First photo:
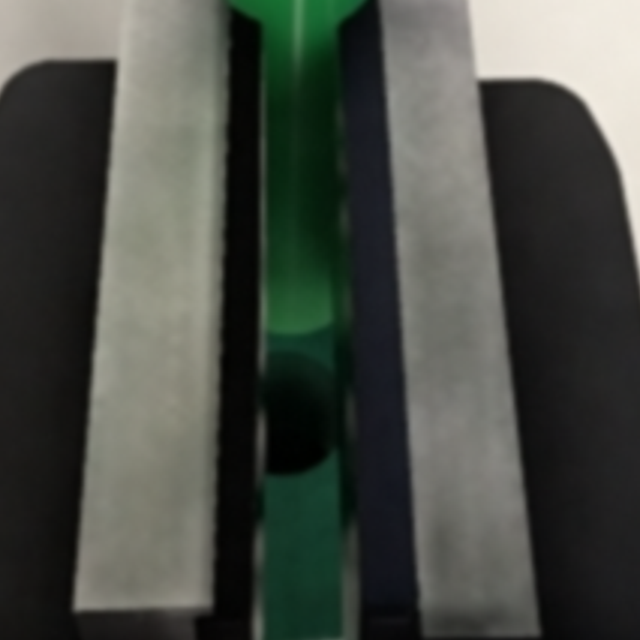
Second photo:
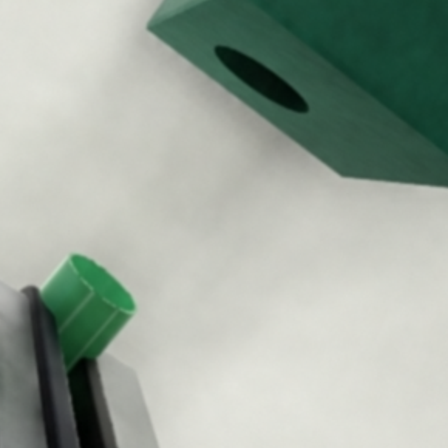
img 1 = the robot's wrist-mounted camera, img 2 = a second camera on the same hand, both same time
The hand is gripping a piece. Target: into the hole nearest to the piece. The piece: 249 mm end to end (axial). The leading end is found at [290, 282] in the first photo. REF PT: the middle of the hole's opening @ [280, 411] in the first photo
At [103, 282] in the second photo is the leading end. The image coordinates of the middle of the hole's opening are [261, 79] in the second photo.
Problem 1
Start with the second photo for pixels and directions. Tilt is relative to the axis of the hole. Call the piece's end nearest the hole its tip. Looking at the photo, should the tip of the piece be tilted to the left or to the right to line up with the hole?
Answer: To the left.

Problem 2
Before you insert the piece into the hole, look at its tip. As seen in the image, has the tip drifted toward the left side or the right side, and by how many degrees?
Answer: The right side, 6 degrees

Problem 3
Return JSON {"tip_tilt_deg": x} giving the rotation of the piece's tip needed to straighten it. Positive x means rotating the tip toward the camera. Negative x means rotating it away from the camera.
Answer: {"tip_tilt_deg": -15}

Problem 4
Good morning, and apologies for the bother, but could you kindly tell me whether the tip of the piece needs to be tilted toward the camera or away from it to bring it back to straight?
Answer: Away

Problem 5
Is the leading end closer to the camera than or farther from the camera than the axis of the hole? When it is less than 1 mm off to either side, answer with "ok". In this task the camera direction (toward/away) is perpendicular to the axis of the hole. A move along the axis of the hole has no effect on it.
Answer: Farther

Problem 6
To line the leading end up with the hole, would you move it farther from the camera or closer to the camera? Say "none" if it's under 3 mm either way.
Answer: none

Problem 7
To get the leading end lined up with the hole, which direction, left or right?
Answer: Right

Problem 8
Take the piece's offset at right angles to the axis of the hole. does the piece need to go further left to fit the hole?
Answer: no

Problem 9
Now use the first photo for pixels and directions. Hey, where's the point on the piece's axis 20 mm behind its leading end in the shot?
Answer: [297, 62]

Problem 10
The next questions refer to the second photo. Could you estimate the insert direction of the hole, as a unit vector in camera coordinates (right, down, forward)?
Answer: [0.57, -0.82, 0.12]

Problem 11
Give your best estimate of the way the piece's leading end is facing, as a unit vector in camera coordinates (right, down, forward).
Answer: [0.64, -0.75, -0.14]

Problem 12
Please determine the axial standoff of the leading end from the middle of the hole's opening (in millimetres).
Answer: 23 mm

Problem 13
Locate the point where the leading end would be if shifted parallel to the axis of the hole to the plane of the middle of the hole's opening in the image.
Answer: [245, 76]

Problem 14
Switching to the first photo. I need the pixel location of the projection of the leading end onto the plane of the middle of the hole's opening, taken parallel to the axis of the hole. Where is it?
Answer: [286, 381]

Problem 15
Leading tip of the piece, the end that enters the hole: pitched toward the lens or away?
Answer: Toward the lens
